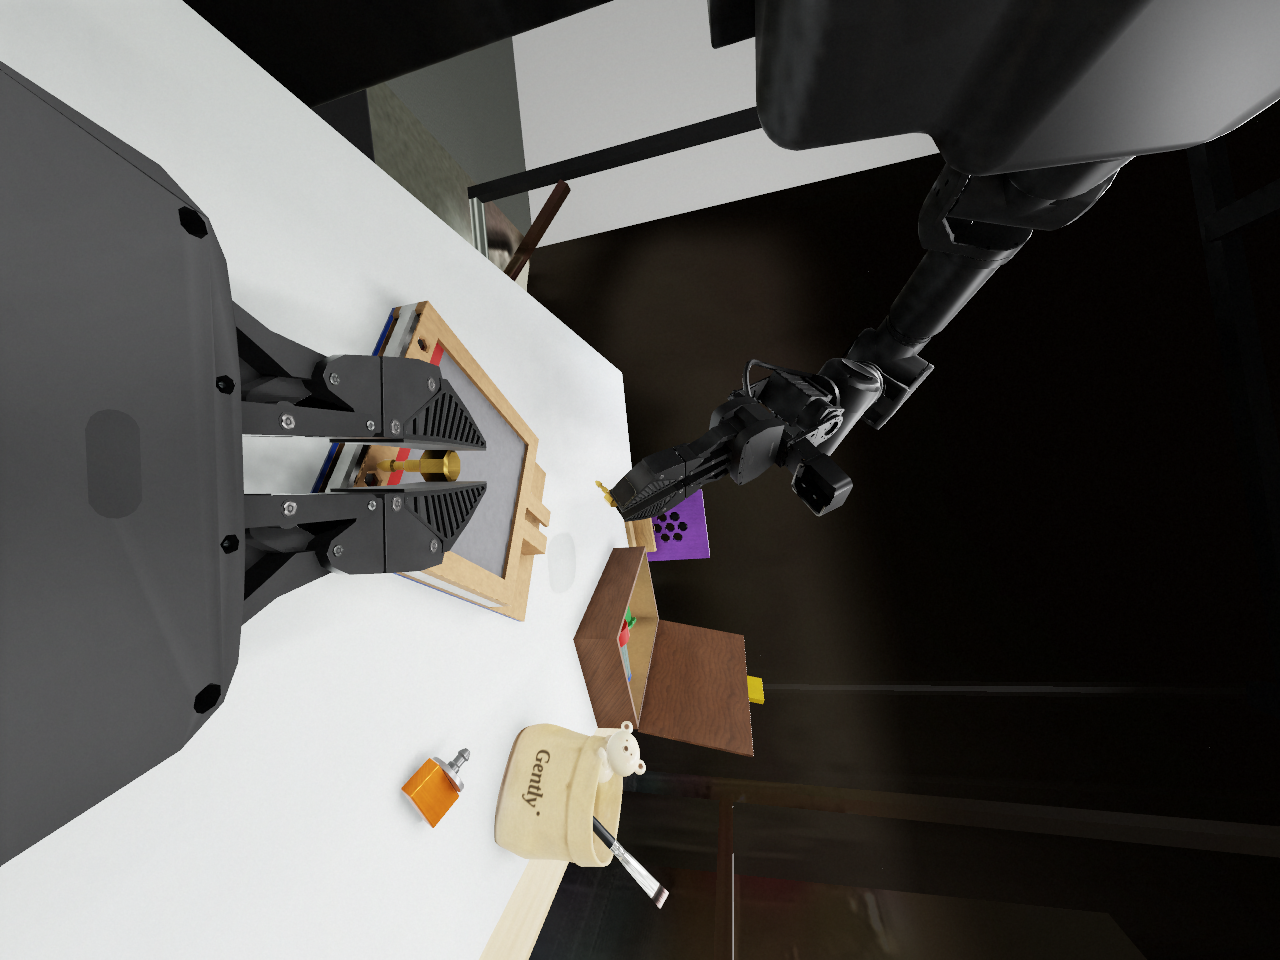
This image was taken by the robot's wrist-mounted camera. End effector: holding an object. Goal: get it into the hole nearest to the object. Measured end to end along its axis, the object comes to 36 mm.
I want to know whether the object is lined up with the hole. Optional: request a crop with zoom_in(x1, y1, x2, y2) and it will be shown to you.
zoom_in(350, 410, 460, 520)
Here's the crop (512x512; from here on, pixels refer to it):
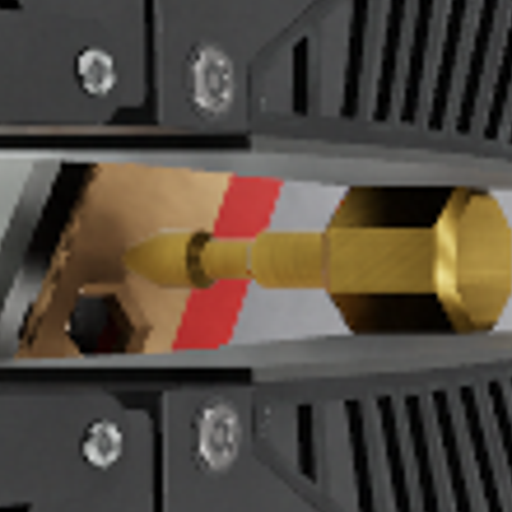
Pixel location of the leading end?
(129, 259)
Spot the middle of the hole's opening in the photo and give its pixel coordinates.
(109, 328)
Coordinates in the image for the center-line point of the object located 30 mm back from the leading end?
(421, 260)
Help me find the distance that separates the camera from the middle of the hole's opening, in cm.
23.2 cm
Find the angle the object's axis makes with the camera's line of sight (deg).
56 deg
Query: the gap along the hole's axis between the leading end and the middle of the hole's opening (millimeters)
1.1 mm
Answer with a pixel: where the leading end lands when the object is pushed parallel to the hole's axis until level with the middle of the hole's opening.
(120, 260)
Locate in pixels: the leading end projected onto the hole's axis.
(118, 327)
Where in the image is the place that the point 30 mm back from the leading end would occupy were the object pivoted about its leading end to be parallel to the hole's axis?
(385, 227)
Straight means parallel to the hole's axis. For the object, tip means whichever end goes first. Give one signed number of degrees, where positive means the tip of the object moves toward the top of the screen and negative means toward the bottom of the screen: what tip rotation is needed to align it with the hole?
-7
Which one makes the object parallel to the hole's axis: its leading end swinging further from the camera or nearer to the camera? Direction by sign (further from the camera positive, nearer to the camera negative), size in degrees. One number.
10
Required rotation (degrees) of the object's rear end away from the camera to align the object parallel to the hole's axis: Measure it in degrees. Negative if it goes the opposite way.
-10
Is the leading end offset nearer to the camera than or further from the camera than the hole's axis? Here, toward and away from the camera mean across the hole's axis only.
further
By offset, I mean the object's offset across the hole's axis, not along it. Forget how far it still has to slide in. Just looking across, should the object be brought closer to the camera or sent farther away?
closer
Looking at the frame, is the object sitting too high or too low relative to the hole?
Too high
